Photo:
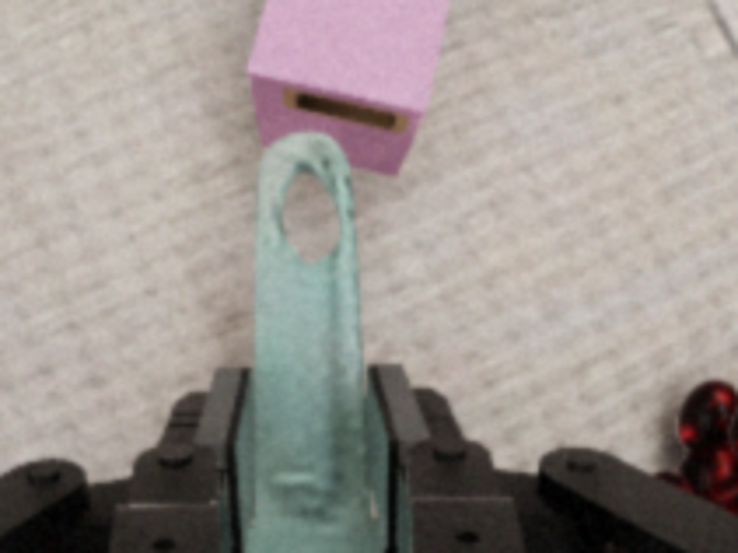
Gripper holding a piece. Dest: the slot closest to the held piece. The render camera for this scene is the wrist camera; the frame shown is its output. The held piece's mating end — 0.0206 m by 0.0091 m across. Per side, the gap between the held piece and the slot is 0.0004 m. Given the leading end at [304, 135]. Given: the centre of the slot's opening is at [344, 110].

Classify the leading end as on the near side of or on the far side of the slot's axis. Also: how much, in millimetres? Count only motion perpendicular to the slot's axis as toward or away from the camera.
Unclear from this view: somewhere between 6 mm to the near side and 4 mm to the far side. I'd look again from closer, or from another side.
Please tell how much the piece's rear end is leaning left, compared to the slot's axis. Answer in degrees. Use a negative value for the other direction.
-15
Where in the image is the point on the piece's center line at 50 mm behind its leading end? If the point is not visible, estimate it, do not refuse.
[311, 384]
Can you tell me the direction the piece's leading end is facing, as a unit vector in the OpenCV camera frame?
[-0.03, -0.99, 0.15]
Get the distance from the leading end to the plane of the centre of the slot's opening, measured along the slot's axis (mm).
8 mm
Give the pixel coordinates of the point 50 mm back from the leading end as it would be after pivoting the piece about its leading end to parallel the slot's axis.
[246, 377]
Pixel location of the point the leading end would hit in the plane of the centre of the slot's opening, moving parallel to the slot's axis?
[314, 98]
